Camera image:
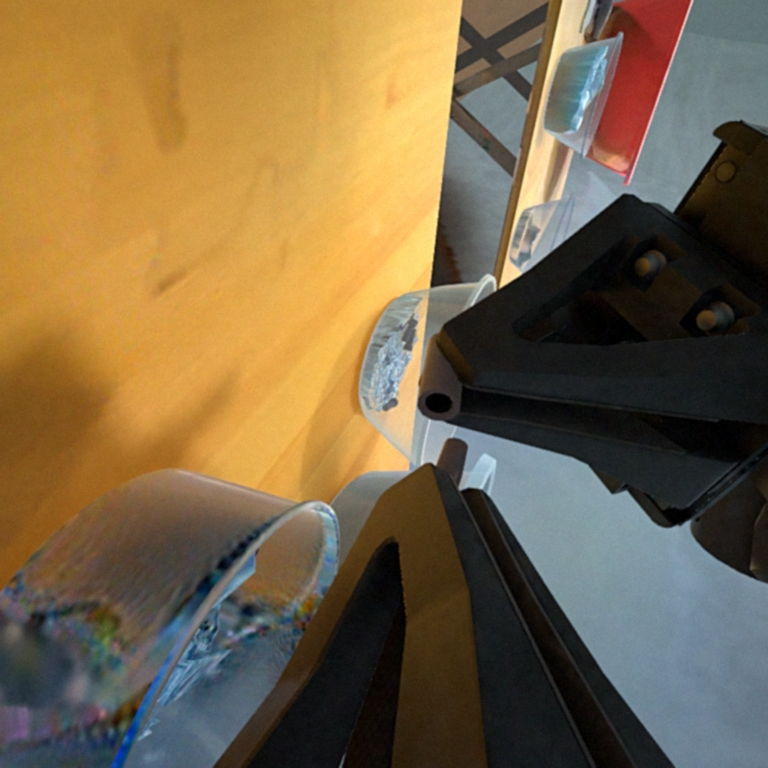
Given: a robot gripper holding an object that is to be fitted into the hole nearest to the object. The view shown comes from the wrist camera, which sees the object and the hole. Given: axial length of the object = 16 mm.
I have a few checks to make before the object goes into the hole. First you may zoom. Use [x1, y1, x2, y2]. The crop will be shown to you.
[400, 360, 510, 470]
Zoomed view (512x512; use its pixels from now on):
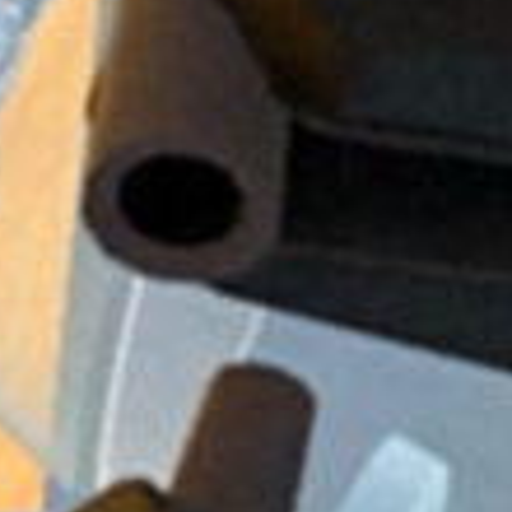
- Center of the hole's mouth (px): (179,211)
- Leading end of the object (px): (262,397)
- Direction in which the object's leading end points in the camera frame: [0.31, -0.70, 0.64]
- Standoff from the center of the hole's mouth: 7 mm
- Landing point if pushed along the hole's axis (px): (274,277)
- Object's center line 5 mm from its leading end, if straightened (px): (253,487)
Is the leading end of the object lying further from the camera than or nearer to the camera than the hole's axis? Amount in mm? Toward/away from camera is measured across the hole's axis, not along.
Further, 3 mm
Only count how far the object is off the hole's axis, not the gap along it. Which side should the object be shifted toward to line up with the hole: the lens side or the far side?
the lens side
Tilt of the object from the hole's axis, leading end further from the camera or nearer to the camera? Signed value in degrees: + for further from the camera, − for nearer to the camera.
-8.4
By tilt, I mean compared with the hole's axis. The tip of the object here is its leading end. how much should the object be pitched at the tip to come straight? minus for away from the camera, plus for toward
-8.4°
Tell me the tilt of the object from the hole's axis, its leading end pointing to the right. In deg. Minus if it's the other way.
8.2
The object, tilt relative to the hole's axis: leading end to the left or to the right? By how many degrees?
Right, 8.2°
